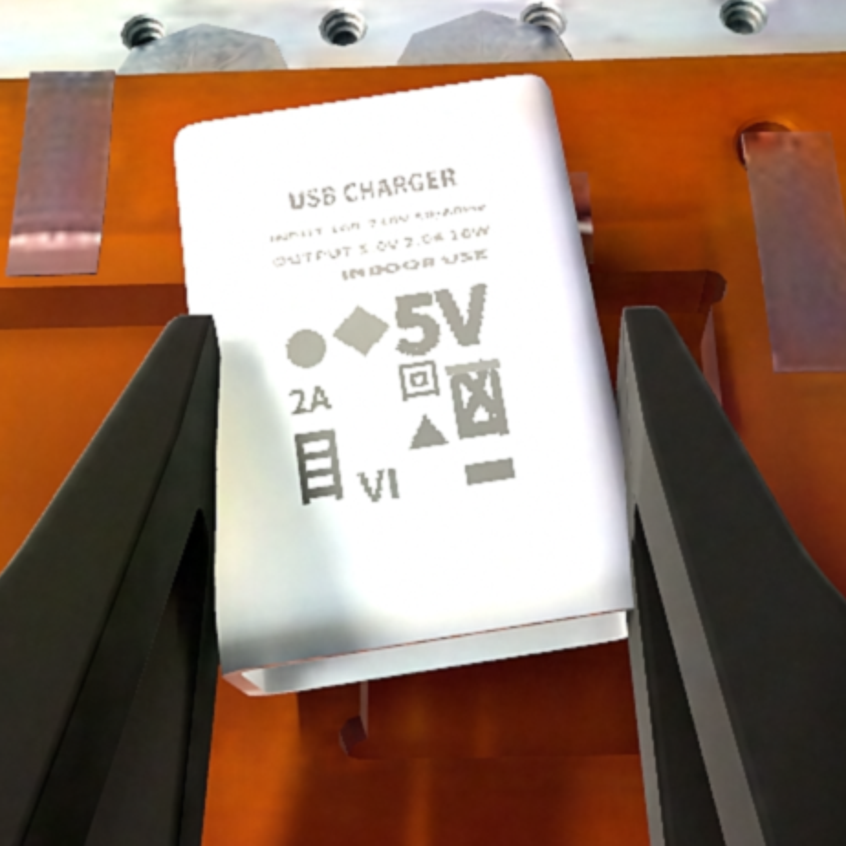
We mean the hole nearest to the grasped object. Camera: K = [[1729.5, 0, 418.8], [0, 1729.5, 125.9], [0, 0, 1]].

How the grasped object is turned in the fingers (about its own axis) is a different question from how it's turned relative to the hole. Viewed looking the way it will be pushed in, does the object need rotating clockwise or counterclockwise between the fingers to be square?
clockwise
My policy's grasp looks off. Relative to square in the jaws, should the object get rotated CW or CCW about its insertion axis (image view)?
CW
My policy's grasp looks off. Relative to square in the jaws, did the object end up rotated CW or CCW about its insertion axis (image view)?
CCW
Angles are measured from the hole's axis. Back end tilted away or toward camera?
toward
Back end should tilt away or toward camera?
away
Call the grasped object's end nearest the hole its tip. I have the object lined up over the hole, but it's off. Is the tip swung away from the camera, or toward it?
Away from the camera.
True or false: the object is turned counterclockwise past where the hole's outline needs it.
True
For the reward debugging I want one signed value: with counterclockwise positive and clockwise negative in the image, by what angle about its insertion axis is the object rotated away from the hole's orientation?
7.7°
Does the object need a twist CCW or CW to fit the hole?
It needs a 7.7° twist CW.
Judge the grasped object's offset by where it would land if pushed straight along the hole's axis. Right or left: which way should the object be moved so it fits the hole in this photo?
right
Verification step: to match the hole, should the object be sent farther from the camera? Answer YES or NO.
NO
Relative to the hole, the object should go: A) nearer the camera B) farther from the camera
A
